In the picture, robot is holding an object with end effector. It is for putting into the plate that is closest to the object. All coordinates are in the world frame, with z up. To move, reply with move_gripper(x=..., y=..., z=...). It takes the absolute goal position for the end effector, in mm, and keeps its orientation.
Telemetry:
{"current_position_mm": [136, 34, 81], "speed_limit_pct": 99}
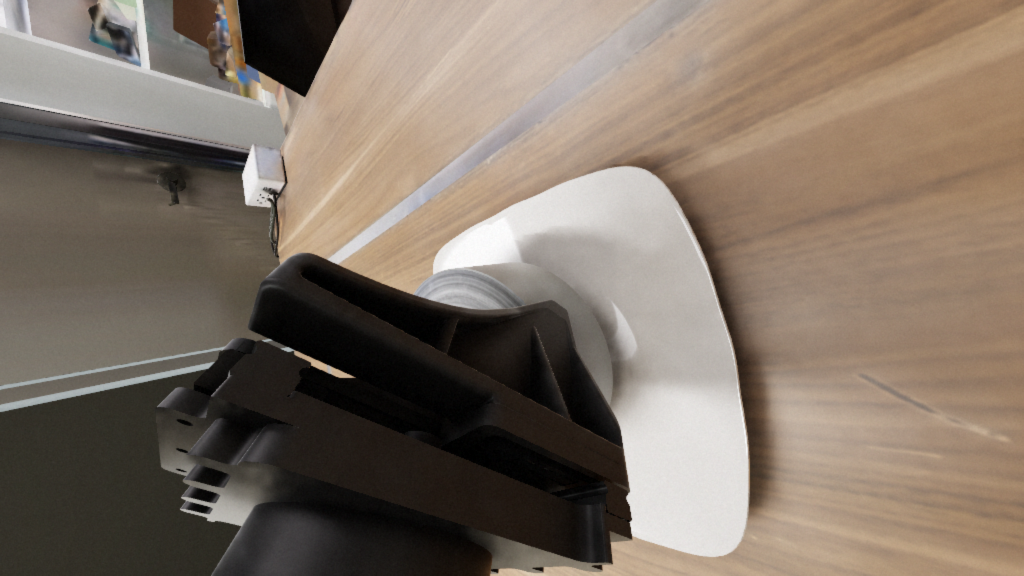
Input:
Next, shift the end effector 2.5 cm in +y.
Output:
move_gripper(x=136, y=59, z=81)
